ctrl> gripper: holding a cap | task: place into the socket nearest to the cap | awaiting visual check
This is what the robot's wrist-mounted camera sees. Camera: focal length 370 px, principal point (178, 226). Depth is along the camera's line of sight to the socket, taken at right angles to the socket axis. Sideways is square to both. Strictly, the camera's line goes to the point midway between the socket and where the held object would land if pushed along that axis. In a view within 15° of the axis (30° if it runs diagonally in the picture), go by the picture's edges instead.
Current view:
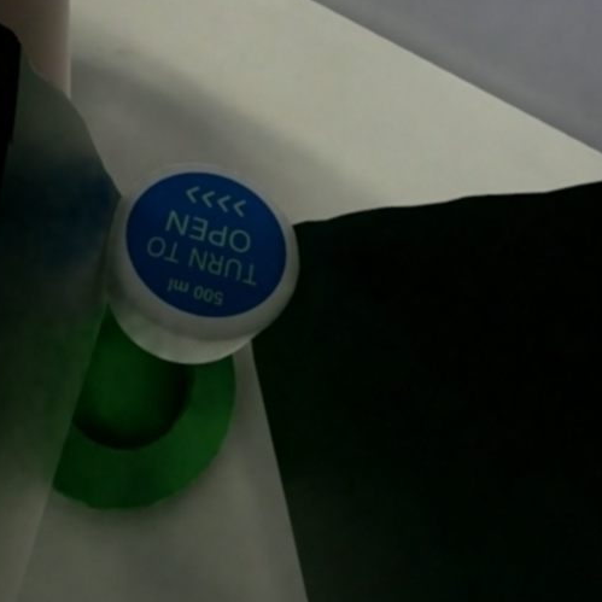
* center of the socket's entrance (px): (129, 371)
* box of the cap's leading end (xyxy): [105, 210, 265, 363]
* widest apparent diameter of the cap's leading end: 164 px
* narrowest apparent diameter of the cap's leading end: 149 px
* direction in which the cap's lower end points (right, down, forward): [-0.16, 0.50, 0.85]
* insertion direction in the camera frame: [-0.18, 0.54, 0.83]
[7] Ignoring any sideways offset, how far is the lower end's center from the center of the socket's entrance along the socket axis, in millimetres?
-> Hard to tell from nearly end-on: roughly 22 to 33 mm. A look from the side would settle it.
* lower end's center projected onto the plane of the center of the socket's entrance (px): (163, 330)
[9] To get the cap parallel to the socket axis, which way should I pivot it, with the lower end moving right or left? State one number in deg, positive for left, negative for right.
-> 0
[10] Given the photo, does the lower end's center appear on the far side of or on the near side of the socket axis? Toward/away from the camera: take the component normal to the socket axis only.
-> far side
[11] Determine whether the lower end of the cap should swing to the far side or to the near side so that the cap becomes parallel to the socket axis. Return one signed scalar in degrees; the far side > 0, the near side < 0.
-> -3
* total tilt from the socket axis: 3°
